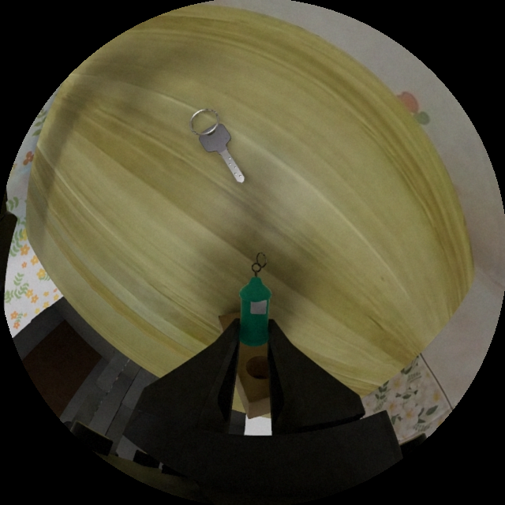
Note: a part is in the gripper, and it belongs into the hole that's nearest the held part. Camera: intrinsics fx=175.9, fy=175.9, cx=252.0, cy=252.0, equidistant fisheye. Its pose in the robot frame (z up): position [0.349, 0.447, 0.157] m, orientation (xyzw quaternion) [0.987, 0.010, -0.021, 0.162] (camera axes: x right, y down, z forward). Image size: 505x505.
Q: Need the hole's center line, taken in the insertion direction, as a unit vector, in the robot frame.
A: [-0.01, -1.00, 0.00]
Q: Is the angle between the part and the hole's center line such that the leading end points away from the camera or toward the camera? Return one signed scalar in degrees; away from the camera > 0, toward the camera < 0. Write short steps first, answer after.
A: Leading end at (253, 337)
50 mm back along its center line: (256, 258)
If it were straight, that would be at (256, 262)
The difference has a component of 5.2 px away from the camera
At about 0.73 px/mm, that's 5.2 / 0.73 = 7.1 mm
Its rear end leans asin(7.1 / 50) = 8° that way, so its leading end points toward the camera
Answer: -8
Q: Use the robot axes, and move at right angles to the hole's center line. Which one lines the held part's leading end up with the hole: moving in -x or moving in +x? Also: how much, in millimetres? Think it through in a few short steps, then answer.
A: Move right ≈ 6.6 mm, along [1.00, -0.01, 0.03]
Move away from the camera ≈ 0.8 mm, along [0.03, 0.00, -1.00]
x: 6.6 × 1.0 + 0.8 × 0.03 = 6.6 mm
Answer: +x, 6.6 mm
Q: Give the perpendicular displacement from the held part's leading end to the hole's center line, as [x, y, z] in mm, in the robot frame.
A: [6.6, -0.1, -0.6]
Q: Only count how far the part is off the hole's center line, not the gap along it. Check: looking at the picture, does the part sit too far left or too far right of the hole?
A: Too far left
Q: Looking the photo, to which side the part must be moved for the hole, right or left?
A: Right
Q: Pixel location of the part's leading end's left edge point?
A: (238, 336)
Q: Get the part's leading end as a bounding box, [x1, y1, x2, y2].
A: [238, 328, 269, 346]
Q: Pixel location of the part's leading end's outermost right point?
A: (269, 337)
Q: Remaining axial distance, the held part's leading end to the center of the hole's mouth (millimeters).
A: 34.8 mm
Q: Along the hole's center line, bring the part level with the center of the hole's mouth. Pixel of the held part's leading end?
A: (252, 367)
